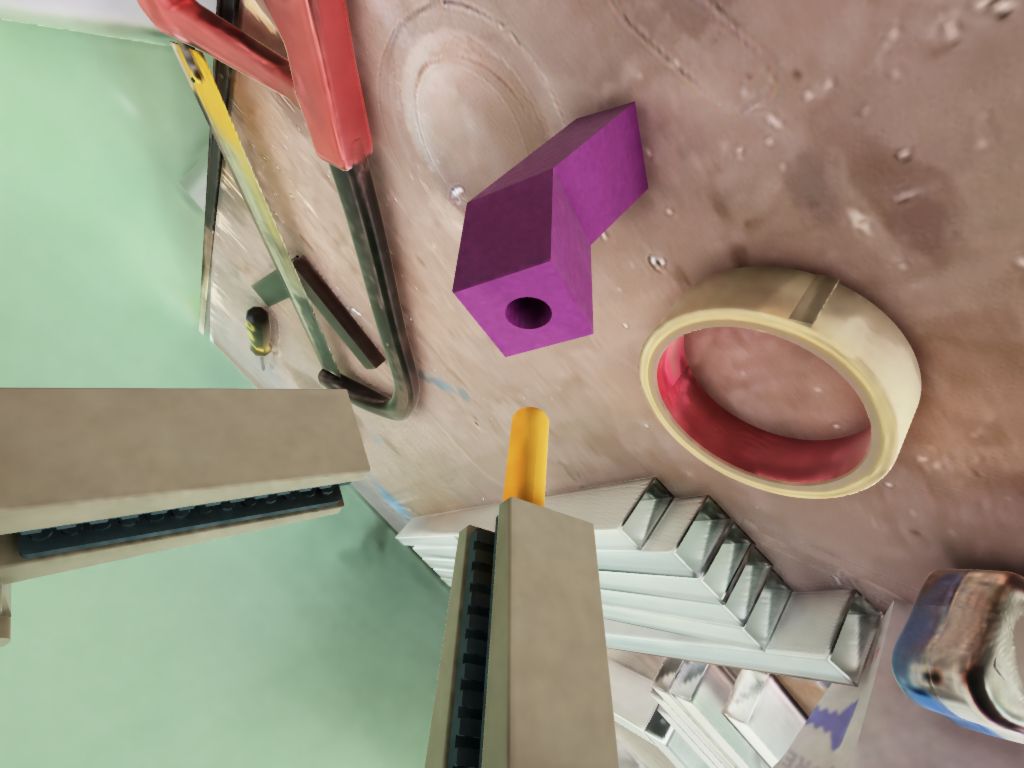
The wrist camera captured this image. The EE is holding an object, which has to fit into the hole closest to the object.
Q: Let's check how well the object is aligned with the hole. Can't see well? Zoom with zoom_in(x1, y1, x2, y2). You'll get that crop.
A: zoom_in(390, 260, 730, 600)
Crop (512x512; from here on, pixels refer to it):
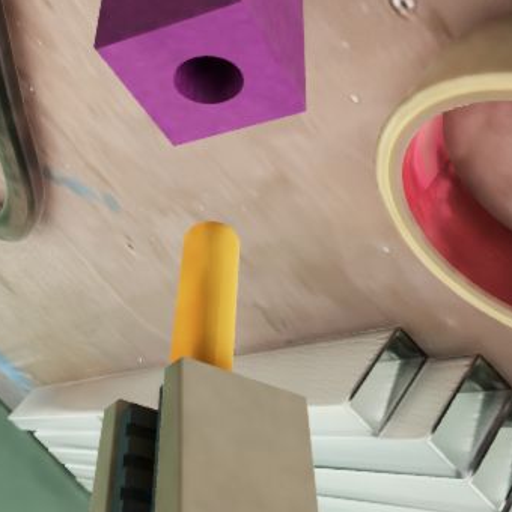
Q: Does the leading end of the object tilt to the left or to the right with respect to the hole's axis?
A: right
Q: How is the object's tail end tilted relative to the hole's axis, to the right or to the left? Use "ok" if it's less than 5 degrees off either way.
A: ok
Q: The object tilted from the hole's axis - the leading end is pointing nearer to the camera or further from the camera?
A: further
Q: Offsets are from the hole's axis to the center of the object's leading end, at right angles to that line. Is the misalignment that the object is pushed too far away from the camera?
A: Yes
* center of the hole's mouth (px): (208, 80)
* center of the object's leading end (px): (212, 229)
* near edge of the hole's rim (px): (209, 55)
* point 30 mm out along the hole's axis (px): (200, 220)
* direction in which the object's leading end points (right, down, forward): [0.09, -0.76, 0.65]
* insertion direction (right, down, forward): [0.06, -0.82, 0.57]
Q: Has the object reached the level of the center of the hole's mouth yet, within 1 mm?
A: no
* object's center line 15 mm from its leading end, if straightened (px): (208, 312)
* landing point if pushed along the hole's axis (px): (218, 92)
